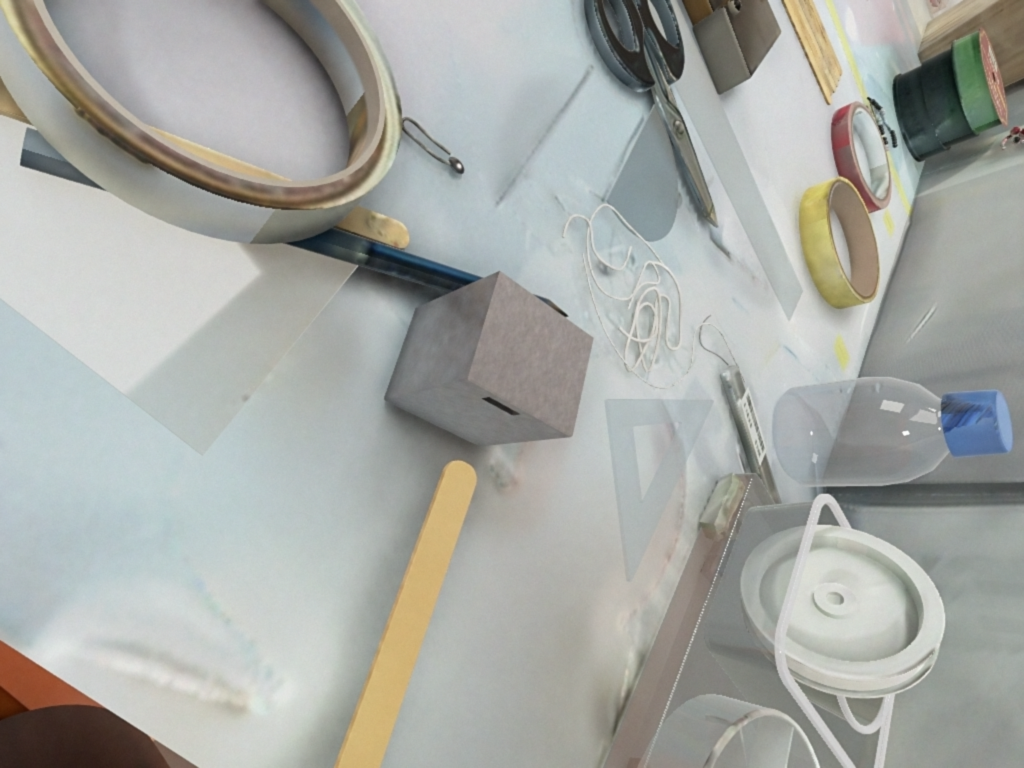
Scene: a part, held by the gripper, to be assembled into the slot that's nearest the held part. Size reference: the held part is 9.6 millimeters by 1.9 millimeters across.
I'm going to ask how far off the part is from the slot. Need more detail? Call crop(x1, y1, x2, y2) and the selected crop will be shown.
crop(380, 360, 620, 600)
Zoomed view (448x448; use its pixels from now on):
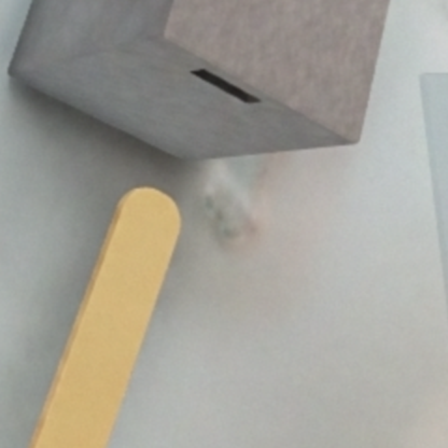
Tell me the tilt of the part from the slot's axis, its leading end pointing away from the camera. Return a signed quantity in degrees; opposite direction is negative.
+2
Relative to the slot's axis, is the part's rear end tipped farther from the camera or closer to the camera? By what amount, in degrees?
2 degrees closer
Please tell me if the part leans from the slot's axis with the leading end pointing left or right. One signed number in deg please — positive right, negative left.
+4
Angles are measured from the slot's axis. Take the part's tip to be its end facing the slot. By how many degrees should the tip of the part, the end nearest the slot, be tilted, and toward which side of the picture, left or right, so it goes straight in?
4° to the left
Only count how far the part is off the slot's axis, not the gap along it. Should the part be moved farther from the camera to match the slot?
No
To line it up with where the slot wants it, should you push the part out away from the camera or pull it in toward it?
Pull in
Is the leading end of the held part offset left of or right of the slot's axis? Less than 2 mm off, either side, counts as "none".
left
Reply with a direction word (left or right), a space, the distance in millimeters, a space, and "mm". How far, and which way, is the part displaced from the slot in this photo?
left 5.1 mm
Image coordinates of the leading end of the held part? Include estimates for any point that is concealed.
[158, 192]
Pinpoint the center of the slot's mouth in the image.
[226, 86]
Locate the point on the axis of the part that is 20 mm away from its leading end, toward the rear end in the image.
[108, 334]
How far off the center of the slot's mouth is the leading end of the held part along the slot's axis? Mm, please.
15.0 mm
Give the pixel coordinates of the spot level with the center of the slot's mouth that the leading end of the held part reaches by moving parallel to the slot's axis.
[186, 92]
